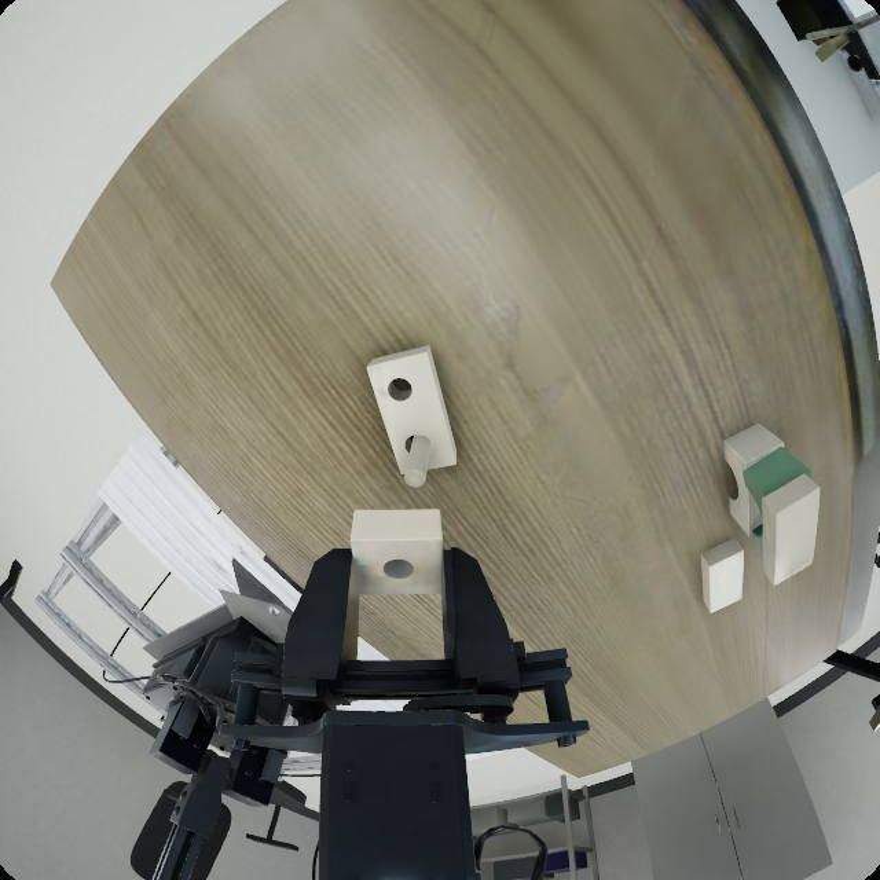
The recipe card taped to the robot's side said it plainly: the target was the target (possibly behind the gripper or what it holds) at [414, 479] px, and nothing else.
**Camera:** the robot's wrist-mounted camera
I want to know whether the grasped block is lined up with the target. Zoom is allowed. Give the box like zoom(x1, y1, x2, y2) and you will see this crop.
zoom(320, 450, 490, 620)
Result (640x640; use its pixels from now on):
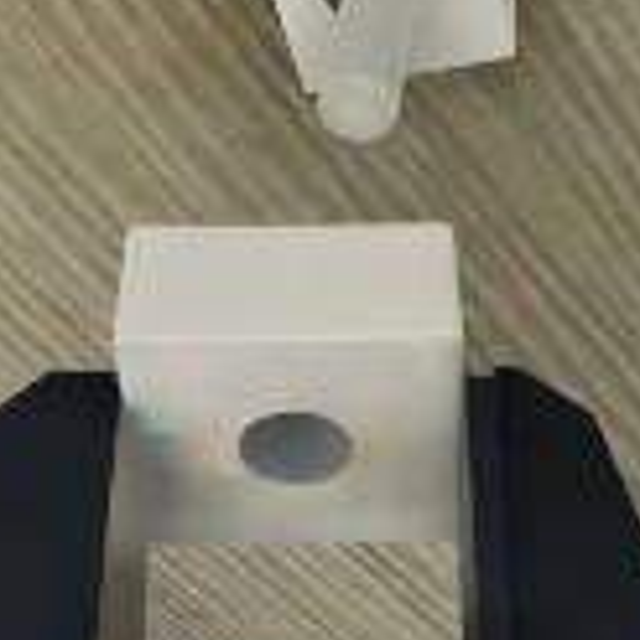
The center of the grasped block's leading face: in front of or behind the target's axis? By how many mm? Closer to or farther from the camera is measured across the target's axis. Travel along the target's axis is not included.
5.9 mm behind
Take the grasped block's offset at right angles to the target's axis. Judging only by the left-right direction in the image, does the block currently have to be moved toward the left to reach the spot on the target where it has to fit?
No
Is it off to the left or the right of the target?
left
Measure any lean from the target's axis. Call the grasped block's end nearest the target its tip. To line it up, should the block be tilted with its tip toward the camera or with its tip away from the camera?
Tilt it 5° with its tip away from the camera.
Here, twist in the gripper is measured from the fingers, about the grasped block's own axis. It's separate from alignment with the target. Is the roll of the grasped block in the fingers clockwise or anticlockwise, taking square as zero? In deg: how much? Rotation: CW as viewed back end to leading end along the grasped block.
0°
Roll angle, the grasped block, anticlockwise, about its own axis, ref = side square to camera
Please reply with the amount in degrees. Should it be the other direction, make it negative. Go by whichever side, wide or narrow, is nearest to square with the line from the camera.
+3
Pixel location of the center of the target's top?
[357, 110]
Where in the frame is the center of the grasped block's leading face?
[296, 333]
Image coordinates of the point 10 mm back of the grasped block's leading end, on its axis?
[295, 409]
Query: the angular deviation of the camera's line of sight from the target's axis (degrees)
32
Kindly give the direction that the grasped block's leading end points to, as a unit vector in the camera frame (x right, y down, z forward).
[-0.06, -0.53, 0.85]
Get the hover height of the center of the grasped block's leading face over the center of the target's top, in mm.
33.3
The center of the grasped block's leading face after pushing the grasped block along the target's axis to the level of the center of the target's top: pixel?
[333, 150]
